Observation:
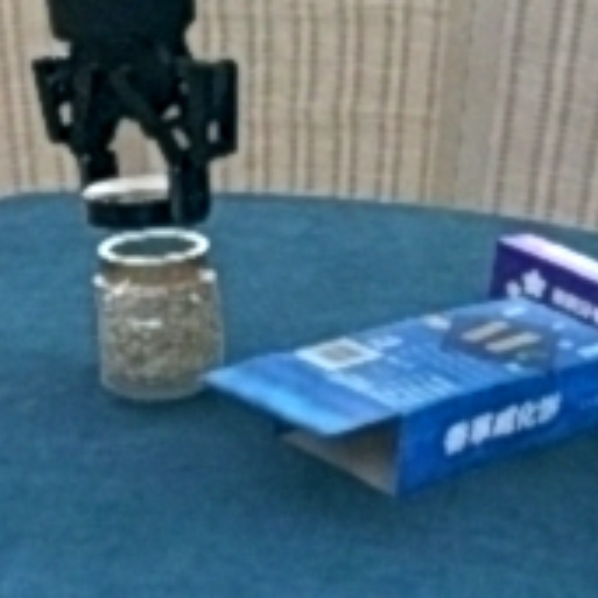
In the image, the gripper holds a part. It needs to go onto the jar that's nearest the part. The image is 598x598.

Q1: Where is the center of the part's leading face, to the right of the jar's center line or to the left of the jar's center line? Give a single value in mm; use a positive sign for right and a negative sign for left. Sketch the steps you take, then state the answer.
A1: Leading end at [143, 215], jar at [153, 246]
Gap along the axis ≈ 22.4 mm
Pushed straight on, it lands at [145, 249]
Its miss has a component of 8.4 px left
Scale that way ≈ 1.74 px/mm
Offset = 8.4 / 1.74 = 4.8 mm
=> -4.8
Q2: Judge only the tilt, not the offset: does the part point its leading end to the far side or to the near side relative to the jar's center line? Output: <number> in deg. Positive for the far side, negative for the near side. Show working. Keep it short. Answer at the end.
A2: If it were straight, the part would be seen about 74° from end-on
It's seen about 75° from end-on
Its top leans 75 - 74 = 1° to the far side, so its leading end points to the near side
=> -1
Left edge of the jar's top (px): [99, 250]
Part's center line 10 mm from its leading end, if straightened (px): [142, 200]
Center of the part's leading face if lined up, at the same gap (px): [151, 213]
